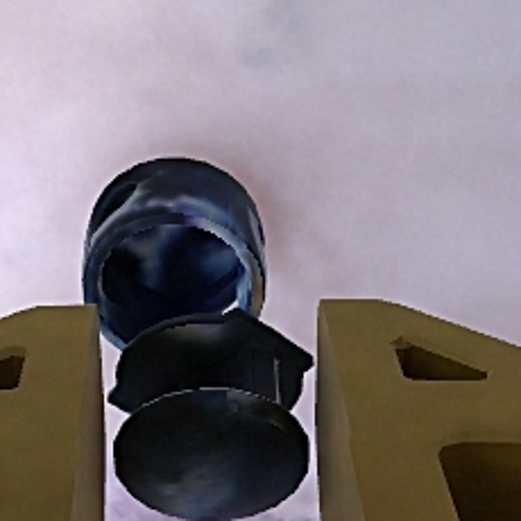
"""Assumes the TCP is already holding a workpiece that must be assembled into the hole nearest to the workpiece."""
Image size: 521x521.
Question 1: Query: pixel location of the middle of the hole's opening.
[173, 292]
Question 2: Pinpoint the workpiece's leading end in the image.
[209, 372]
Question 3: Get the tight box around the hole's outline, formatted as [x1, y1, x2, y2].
[97, 226, 249, 356]
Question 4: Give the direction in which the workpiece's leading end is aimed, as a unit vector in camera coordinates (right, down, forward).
[0.01, -0.59, 0.81]
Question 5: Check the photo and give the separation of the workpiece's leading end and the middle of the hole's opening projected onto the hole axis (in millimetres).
21.9 mm
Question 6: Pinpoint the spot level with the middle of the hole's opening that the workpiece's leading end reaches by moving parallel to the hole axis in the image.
[207, 208]
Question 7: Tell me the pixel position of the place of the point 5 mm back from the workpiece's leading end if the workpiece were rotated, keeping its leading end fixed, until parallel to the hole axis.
[209, 419]
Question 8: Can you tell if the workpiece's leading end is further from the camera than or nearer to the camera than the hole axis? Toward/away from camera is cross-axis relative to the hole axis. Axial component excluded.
Nearer
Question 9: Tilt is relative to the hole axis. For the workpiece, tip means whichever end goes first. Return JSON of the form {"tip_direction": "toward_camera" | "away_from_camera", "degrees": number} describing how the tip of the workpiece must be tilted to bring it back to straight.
{"tip_direction": "away_from_camera", "degrees": 15}
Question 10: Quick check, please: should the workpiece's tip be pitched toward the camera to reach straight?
No
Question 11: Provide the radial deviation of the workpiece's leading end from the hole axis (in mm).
8.9 mm
